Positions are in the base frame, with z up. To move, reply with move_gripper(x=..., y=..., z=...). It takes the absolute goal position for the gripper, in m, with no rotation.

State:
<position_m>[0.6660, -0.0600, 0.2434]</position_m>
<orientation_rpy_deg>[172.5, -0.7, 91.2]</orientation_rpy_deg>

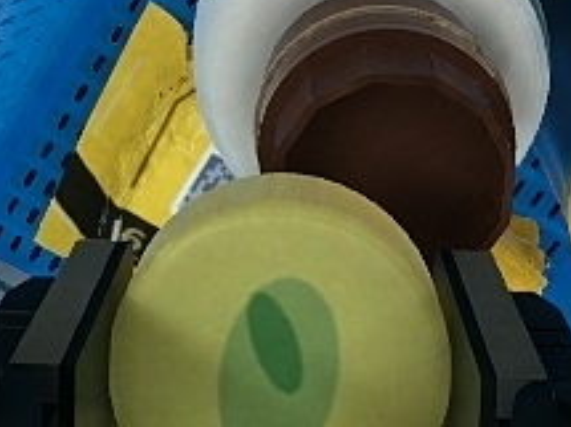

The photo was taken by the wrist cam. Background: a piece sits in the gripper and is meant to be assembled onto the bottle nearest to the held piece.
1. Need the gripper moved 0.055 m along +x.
move_gripper(x=0.7210, y=-0.0600, z=0.2434)
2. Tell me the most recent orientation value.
[172.5, -0.7, 91.2]
